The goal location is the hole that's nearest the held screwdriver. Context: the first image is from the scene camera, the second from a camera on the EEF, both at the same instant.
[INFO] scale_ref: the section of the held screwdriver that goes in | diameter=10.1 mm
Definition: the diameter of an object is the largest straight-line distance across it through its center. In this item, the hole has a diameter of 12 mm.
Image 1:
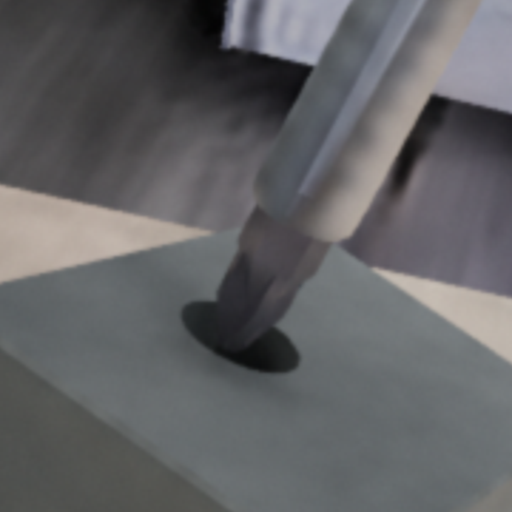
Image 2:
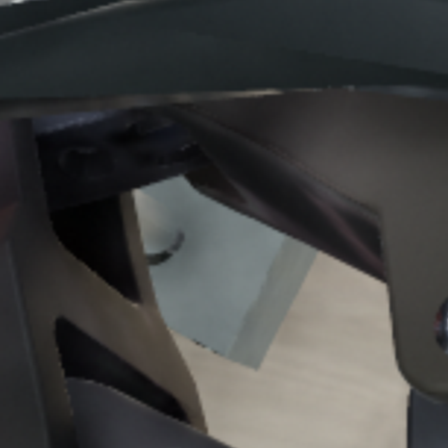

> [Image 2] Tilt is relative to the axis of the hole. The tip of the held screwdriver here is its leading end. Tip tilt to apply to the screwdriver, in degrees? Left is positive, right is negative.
+5°
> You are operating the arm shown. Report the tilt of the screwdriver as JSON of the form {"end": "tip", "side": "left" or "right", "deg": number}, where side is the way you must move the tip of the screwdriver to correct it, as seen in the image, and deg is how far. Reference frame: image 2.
{"end": "tip", "side": "left", "deg": 5}
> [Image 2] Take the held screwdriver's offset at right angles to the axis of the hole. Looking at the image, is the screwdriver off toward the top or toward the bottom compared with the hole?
It's off toward the bottom of the image.
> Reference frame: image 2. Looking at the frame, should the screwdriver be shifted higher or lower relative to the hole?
Higher
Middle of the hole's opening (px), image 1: [241, 336]
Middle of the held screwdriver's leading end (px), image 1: [227, 345]
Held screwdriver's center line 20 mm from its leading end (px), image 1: [330, 157]
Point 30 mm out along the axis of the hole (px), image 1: [387, 67]
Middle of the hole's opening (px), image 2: [150, 236]
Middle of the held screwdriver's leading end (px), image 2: [177, 241]
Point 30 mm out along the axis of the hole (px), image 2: [110, 210]
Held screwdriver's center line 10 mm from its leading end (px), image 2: [160, 233]
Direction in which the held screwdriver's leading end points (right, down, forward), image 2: [0.36, 0.30, 0.88]
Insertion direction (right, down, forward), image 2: [0.27, 0.30, 0.92]
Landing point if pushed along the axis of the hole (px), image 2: [178, 242]
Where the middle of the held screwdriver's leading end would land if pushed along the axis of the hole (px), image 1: [221, 357]
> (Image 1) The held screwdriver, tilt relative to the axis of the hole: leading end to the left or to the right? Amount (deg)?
0°
